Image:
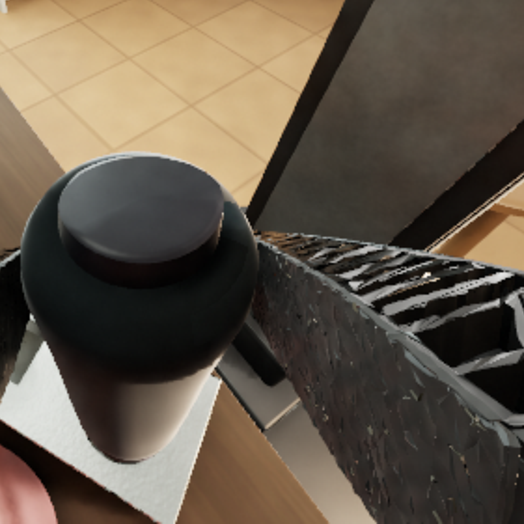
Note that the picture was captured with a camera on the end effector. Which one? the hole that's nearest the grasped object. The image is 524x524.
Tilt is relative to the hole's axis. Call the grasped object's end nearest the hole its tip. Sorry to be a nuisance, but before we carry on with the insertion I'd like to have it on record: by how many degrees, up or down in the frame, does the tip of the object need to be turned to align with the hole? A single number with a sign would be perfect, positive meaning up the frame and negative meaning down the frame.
+7°
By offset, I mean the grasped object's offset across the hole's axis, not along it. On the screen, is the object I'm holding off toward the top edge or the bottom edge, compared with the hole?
bottom
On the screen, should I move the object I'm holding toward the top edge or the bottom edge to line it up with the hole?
top
